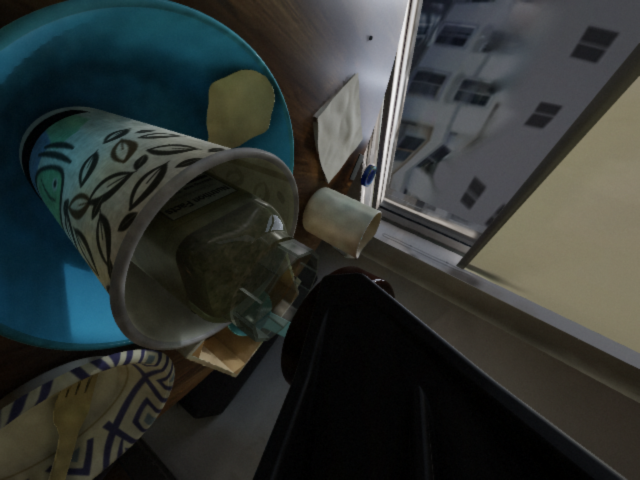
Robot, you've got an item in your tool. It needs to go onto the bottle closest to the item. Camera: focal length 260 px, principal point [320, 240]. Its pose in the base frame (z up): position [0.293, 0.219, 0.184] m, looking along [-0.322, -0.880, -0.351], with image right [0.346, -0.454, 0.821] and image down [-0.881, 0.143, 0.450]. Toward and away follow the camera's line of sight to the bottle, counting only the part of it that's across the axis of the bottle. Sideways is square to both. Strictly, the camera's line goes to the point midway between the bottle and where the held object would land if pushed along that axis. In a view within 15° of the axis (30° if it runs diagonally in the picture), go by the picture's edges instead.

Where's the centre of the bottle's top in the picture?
[290, 296]
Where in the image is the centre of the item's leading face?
[331, 326]
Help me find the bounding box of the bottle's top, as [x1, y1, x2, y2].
[252, 250, 319, 342]
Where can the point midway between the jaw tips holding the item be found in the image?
[362, 312]
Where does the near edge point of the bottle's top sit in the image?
[272, 284]
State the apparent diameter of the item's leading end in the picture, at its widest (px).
135
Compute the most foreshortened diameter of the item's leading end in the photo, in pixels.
65
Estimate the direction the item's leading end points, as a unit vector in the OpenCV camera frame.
[-0.71, -0.29, 0.64]
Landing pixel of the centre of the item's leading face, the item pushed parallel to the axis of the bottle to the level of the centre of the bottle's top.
[289, 297]
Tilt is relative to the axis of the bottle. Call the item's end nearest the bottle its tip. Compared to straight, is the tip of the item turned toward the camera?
No
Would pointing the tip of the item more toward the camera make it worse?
No
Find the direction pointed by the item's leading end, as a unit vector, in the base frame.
[-0.19, -0.28, -0.94]
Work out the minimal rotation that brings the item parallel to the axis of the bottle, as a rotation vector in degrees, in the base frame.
[17, -11, 0]
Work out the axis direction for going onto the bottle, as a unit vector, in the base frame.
[0.00, 0.00, -1.00]
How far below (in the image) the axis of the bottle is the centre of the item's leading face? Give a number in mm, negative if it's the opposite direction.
1
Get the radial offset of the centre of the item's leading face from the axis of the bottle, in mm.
1
